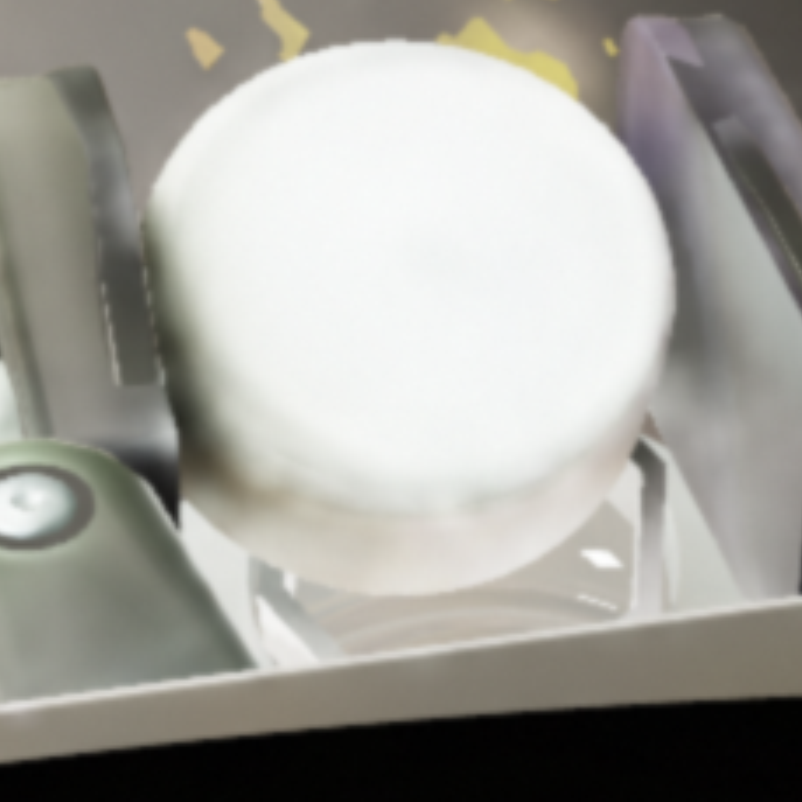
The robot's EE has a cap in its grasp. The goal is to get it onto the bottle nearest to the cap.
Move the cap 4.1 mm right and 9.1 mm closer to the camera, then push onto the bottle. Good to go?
No. Tilt the cap's back end 5° left, pivoting on its lower end. Then make that move, and slide it straight on.
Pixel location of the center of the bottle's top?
(464, 526)
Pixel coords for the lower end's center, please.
(392, 358)
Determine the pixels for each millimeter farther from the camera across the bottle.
16.2
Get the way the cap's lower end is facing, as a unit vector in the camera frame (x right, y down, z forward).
[-0.16, 0.50, 0.85]
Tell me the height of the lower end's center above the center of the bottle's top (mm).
3.1 mm
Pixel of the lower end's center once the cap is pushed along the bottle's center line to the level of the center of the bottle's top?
(392, 382)
